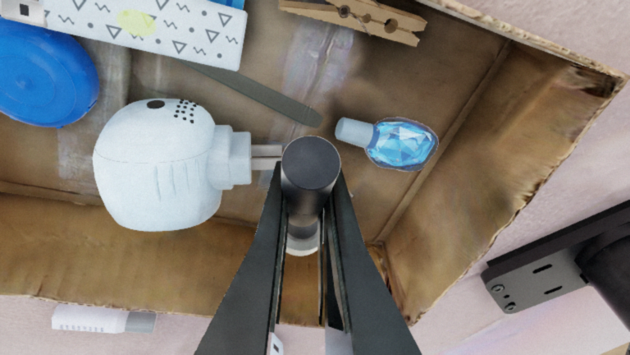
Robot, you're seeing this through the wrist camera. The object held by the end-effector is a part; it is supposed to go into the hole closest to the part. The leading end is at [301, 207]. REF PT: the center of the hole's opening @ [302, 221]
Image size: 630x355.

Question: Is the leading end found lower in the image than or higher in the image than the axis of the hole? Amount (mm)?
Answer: 1.1 mm lower
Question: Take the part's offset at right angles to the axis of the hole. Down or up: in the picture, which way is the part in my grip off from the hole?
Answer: down
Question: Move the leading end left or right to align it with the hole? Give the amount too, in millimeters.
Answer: 2.2 mm right
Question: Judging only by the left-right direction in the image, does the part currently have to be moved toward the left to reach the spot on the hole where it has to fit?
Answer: No
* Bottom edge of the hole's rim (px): [301, 239]
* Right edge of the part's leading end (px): [321, 207]
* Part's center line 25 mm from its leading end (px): [305, 188]
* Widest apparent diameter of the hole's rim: 36 px
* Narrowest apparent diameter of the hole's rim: 35 px
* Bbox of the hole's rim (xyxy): [283, 203, 320, 239]
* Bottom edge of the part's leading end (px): [301, 227]
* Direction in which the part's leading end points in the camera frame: [-0.09, 0.34, 0.94]
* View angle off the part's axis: 16°
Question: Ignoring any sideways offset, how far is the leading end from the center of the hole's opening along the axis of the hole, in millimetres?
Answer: Can't tell exactly from nearly end-on: roughly 16 to 35 mm. A side view would settle it.
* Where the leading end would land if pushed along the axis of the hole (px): [297, 223]
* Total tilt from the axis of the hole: 1°
